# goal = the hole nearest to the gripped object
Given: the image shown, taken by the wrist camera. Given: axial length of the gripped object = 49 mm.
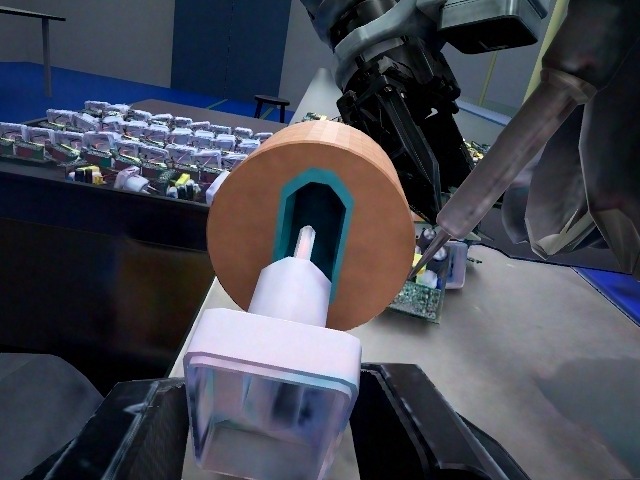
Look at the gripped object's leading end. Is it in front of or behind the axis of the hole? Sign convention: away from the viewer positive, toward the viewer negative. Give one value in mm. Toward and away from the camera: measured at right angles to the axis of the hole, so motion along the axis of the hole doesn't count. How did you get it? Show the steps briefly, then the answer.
Leading end at (304, 256), hole at (309, 246)
Gap along the axis ≈ 5.7 mm
Pushed straight in, it lands at (306, 247)
Its miss has a component of 1.5 px away from the viewer
Scale that way ≈ 3.37 px/mm
Offset = 1.5 / 3.37 = 0.4 mm
Final answer: 0.4
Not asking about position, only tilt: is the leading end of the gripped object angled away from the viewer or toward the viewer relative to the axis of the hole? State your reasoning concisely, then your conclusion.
Leading end at (304, 256)
30 mm back along its center line: (282, 351)
If it were straight, that would be at (288, 315)
The difference has a component of 41.2 px away from the viewer
At about 4.11 px/mm, that's 41.2 / 4.11 = 10.0 mm
Its tail end leans asin(10.0 / 30) = 19° that way, so its leading end points toward the viewer
Final answer: Toward
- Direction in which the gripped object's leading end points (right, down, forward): [0.13, -0.65, 0.75]
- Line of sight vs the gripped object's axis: 44°
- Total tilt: 20°
